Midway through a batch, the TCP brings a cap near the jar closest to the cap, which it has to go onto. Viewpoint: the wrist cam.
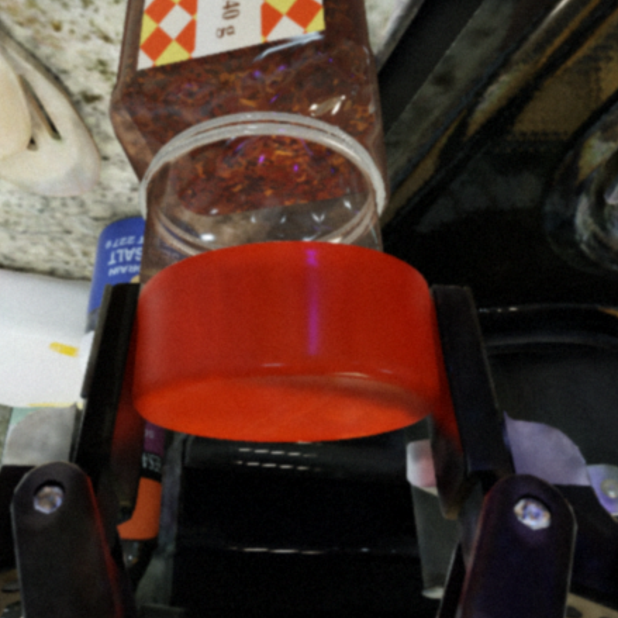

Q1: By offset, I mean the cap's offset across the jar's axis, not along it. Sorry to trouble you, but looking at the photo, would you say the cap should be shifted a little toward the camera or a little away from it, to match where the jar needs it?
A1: away
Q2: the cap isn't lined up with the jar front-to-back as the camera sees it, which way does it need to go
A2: back, away from the camera
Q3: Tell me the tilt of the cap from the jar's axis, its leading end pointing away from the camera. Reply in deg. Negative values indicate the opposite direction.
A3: -4
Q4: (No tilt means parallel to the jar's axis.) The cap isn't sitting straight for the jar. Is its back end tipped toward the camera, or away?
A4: Away
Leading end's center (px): (281, 304)
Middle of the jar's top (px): (261, 291)
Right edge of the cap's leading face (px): (425, 303)
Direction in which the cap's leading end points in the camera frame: [0.01, -0.90, 0.44]
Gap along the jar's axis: 4 mm
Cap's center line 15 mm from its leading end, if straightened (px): (283, 376)
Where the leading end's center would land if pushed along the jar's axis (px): (281, 285)
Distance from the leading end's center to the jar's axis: 5 mm
